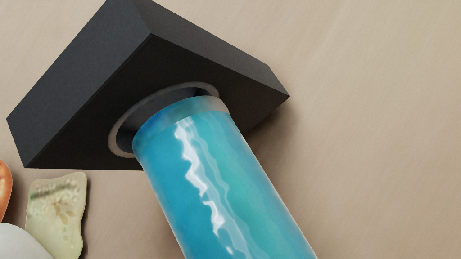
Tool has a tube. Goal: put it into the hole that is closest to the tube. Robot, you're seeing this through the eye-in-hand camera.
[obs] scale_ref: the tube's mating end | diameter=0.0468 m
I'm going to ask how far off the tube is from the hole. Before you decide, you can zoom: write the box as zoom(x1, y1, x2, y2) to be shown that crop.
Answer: zoom(70, 9, 320, 259)
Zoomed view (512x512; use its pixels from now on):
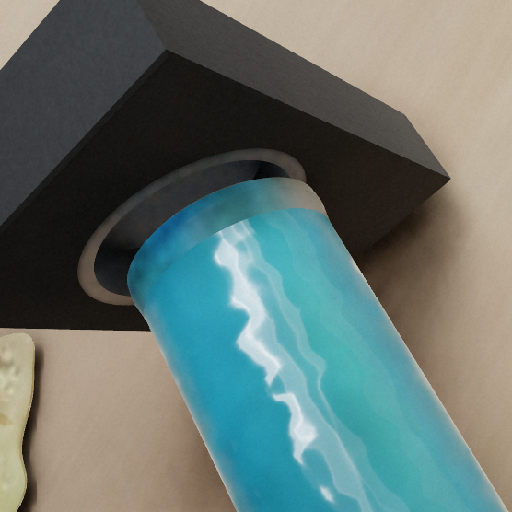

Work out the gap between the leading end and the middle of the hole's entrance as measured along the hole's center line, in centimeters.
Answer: 0.50

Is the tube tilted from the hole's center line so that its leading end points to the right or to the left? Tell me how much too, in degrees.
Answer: 1° right

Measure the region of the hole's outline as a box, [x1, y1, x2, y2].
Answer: [94, 160, 292, 296]

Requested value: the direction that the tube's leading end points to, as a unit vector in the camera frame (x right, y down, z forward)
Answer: [-0.48, -0.78, 0.40]

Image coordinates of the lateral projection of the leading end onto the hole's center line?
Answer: [207, 249]

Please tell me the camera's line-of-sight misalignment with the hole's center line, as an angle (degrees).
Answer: 63

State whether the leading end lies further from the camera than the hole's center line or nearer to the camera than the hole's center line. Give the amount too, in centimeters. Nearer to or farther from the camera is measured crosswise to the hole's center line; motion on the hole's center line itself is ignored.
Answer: 0.00 cm

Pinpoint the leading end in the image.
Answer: [223, 241]

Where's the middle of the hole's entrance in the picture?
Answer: [197, 232]

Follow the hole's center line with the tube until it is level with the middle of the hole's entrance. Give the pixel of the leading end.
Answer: [213, 223]

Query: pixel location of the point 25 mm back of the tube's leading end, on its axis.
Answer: [273, 333]

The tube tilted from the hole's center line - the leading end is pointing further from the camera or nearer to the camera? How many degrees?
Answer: 1° further

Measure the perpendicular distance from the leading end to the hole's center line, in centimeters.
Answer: 0.40
